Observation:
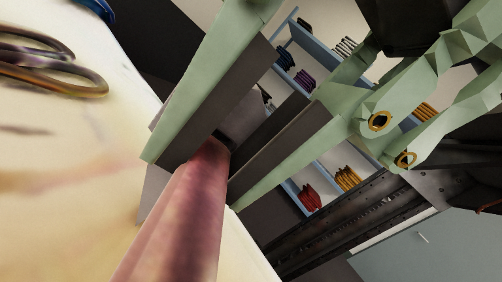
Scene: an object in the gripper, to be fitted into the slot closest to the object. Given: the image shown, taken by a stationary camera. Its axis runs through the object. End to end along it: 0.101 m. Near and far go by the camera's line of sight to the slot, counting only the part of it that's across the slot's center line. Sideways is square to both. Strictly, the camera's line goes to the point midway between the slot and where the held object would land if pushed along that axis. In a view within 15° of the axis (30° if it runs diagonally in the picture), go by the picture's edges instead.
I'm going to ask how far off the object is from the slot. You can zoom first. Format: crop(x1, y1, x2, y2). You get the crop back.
crop(70, 72, 280, 282)
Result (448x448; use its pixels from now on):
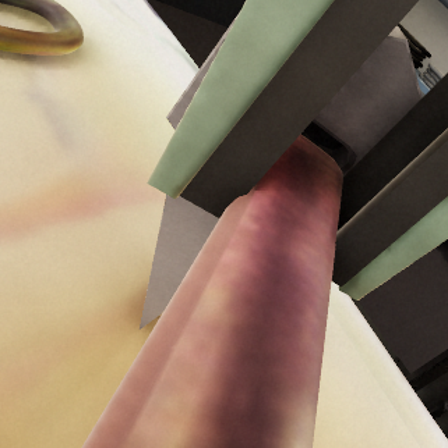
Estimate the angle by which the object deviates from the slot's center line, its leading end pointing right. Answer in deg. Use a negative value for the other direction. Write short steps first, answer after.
Leading end at (305, 152)
50 mm back along its center line: (232, 382)
If it were straight, that would be at (231, 382)
The difference has a component of 0.8 px right
At about 10.05 px/mm, that's 0.8 / 10.05 = 0.1 mm
Its rear end leans asin(0.1 / 50) = 0° that way
Answer: 0
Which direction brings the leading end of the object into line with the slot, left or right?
right
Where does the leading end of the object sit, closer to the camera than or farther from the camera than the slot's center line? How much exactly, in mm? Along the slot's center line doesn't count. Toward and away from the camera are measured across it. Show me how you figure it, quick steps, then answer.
Leading end at (305, 152), slot at (311, 144)
Gap along the axis ≈ 0.3 mm
Pushed straight in, it lands at (306, 152)
Its miss has a component of 9.3 px farther from the camera
Scale that way ≈ 3.68 px/mm
Offset = 9.3 / 3.68 = 2.5 mm
Answer: 2.5 mm farther
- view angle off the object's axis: 30°
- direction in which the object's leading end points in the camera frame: [-0.06, -0.46, 0.88]
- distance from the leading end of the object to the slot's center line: 2.6 mm
